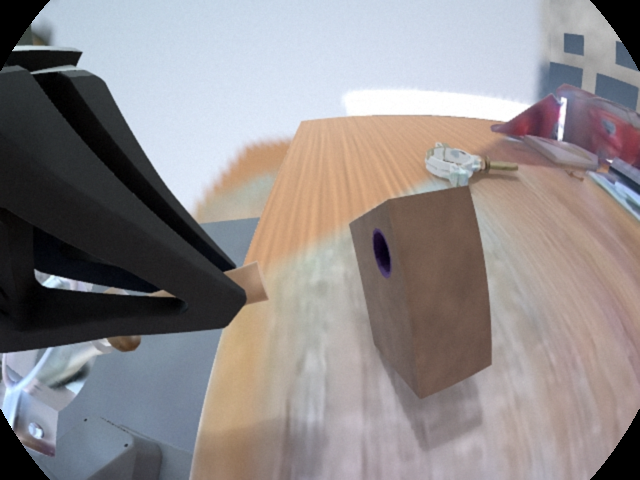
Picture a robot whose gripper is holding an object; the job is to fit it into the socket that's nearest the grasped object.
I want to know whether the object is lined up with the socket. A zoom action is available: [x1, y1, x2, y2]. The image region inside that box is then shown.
[200, 150, 440, 390]
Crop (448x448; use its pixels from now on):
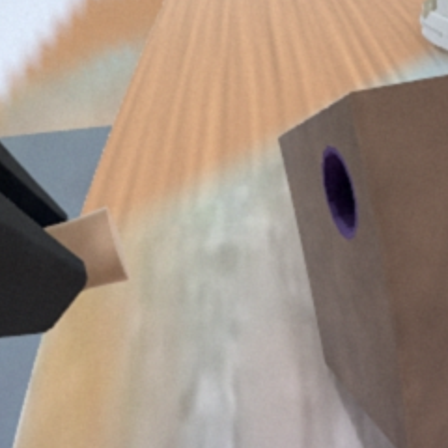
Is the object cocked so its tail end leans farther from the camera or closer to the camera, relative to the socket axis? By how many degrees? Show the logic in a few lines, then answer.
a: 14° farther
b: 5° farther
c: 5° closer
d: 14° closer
If it were straight, the object would be seen about 100° from end-on
It's seen about 95° from end-on
Its tail end leans 100 - 95 = 5° closer to the camera, so its leading end points farther from the camera
So: c
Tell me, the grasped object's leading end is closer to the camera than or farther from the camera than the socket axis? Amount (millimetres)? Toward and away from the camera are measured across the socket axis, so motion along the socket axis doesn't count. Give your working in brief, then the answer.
Leading end at (118, 243), socket at (338, 193)
Gap along the axis ≈ 37.5 mm
Pushed straight in, it lands at (349, 190)
Its miss has a component of 10.9 px closer to the camera
Scale that way ≈ 1.88 px/mm
Offset = 10.9 / 1.88 = 5.8 mm
So: Closer, 5.8 mm
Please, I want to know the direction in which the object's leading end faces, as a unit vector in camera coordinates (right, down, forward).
[0.94, -0.29, 0.17]
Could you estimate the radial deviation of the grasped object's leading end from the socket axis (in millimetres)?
5.8 mm
